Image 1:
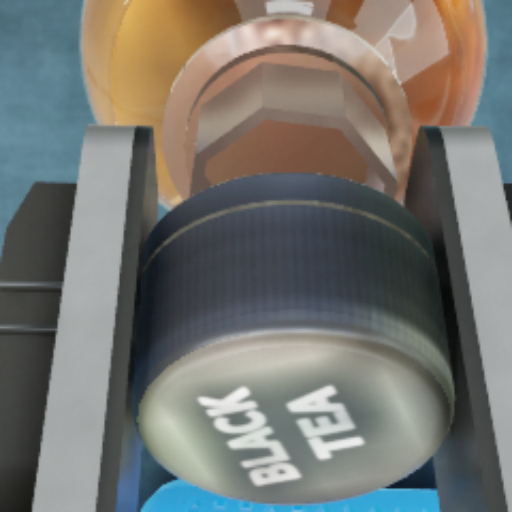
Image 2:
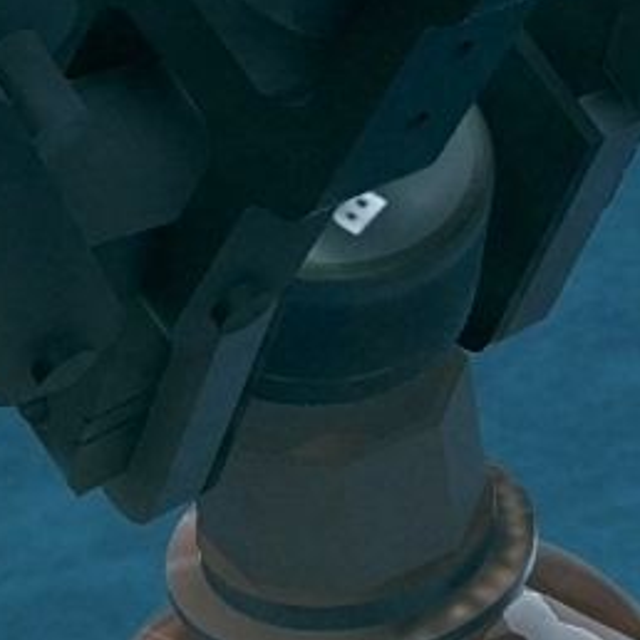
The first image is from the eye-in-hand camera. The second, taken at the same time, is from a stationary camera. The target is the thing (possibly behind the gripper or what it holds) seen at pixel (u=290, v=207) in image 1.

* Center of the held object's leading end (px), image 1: [287, 269]
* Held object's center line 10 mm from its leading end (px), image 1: [291, 362]
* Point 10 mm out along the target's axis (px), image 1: [292, 257]
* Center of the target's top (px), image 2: [323, 383]
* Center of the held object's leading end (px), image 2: [296, 264]
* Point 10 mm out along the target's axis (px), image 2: [307, 286]
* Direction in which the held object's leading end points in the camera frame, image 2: [-0.15, 0.61, 0.78]
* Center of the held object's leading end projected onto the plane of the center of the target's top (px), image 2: [316, 385]
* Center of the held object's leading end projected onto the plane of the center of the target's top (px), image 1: [284, 206]

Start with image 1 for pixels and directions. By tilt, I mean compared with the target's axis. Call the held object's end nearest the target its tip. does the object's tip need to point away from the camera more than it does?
yes

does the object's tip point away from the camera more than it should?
no

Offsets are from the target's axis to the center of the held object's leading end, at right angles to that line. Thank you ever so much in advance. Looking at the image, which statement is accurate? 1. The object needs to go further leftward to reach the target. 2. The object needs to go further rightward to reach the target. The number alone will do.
2

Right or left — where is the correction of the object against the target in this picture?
Right

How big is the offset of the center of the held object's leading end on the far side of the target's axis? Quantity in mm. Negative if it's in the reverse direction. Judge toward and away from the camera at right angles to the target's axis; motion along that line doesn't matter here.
0

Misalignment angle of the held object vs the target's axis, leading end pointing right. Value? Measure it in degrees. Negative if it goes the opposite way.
0
